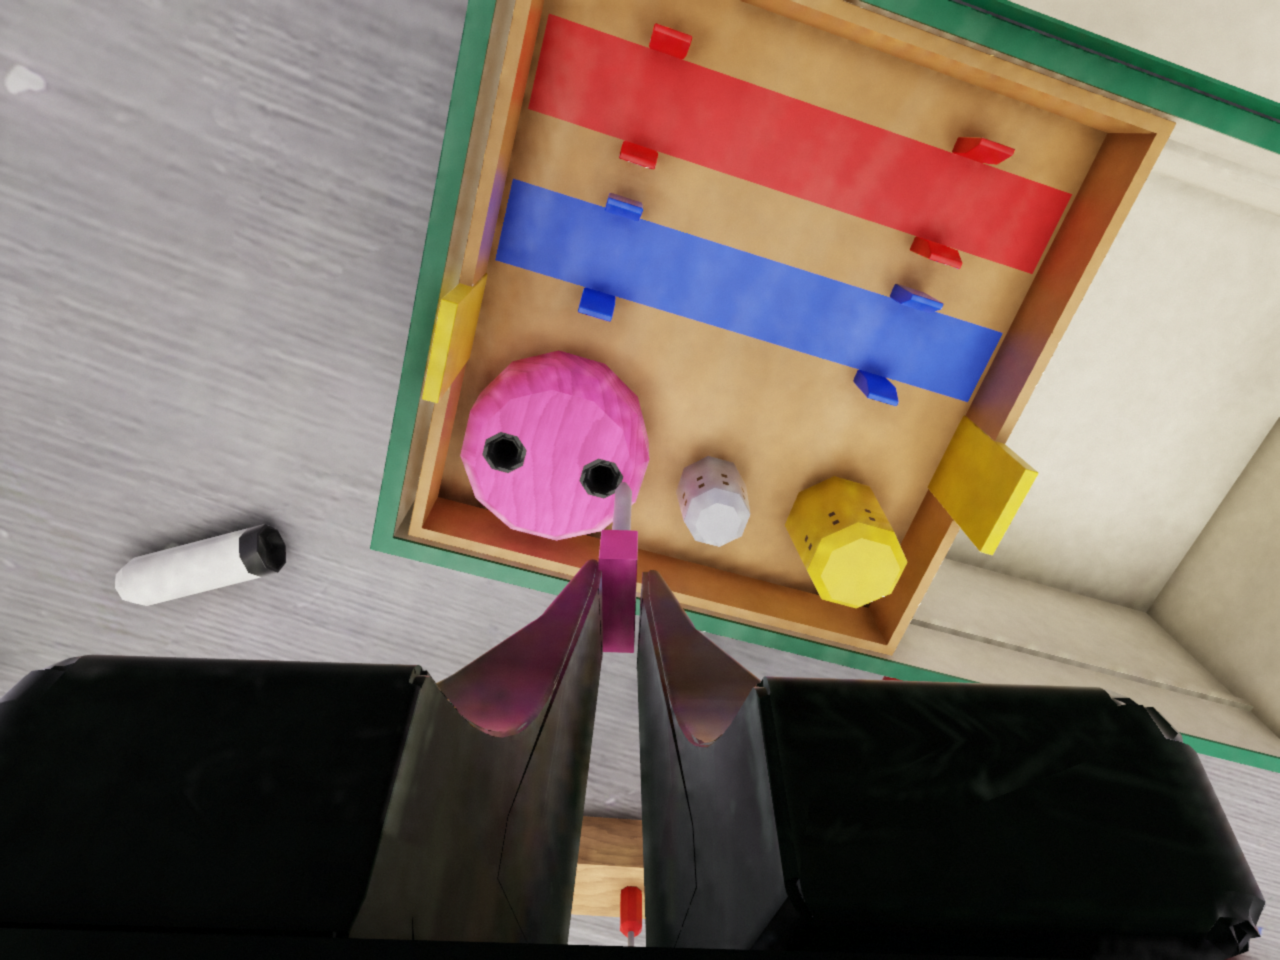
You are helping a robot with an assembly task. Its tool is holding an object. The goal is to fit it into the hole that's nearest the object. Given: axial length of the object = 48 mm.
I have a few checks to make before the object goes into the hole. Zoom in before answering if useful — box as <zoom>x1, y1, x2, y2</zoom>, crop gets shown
<zoom>570, 440, 710, 580</zoom>
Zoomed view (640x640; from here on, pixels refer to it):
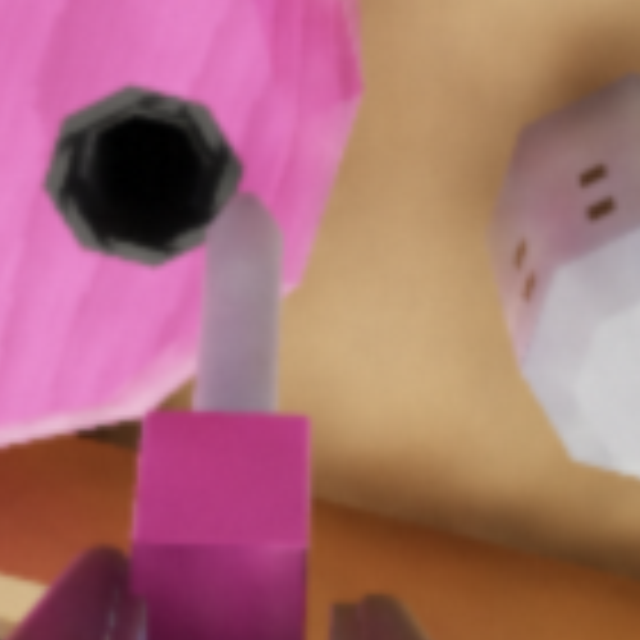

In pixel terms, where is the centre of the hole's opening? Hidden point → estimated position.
[143, 177]

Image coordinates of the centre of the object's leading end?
[246, 203]

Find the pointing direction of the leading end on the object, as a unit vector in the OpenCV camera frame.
[0.01, -0.47, 0.88]

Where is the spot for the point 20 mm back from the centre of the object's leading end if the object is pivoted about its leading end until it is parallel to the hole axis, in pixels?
[243, 380]

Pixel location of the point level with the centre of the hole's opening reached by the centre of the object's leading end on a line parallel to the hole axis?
[247, 188]

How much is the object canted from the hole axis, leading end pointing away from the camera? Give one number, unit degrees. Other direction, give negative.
-4

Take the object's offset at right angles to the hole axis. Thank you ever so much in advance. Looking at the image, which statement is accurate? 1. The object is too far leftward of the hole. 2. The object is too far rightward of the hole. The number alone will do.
2

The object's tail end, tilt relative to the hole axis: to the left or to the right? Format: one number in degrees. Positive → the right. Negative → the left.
-1

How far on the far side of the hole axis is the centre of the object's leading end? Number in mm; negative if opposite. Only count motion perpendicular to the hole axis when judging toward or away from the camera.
0.3

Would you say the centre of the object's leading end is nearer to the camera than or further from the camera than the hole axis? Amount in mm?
Further, 0.3 mm
